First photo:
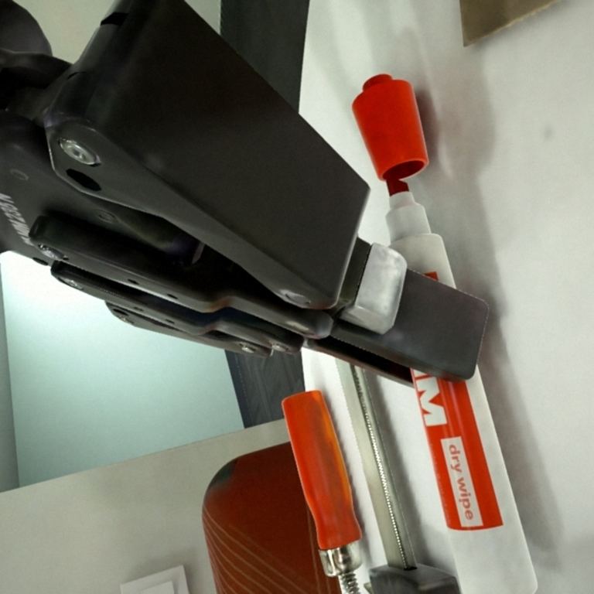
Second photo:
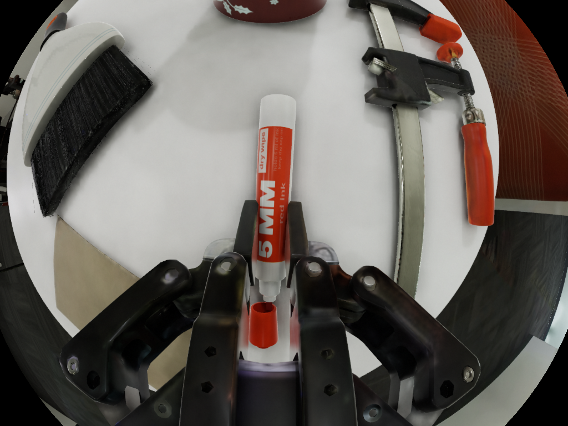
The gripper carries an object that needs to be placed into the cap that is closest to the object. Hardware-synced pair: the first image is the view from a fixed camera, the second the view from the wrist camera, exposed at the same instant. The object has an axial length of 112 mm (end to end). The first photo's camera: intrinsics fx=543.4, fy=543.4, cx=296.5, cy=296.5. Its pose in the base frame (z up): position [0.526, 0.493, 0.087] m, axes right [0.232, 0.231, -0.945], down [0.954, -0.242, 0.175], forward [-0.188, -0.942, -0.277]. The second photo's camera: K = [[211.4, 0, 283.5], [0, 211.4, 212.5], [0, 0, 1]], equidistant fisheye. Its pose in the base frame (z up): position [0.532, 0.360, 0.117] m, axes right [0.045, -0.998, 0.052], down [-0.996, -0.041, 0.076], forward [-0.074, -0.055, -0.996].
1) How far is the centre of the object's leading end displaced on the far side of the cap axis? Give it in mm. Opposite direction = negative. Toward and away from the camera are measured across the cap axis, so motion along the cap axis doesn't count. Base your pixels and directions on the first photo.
2
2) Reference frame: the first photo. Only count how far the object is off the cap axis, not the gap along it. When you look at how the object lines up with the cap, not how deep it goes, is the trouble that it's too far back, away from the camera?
Yes
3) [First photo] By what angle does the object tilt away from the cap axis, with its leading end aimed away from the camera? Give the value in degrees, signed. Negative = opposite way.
1
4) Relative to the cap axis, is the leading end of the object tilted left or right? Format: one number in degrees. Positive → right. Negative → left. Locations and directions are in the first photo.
2
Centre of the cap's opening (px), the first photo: (403, 170)
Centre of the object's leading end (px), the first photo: (392, 178)
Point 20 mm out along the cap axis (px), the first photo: (422, 236)
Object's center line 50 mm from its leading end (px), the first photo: (435, 348)
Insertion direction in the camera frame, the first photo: [-0.23, -0.95, 0.19]
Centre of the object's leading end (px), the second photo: (269, 308)
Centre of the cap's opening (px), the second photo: (263, 307)
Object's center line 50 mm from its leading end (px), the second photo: (272, 220)
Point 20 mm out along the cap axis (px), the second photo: (264, 275)
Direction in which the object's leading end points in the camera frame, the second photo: [-0.05, 0.99, 0.11]
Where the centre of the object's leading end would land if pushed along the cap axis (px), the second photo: (269, 309)
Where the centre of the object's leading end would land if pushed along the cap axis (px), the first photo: (392, 176)
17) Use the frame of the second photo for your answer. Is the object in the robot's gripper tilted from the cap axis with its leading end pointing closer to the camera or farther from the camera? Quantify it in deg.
Farther, 2 deg
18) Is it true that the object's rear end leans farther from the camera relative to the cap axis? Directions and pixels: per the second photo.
No
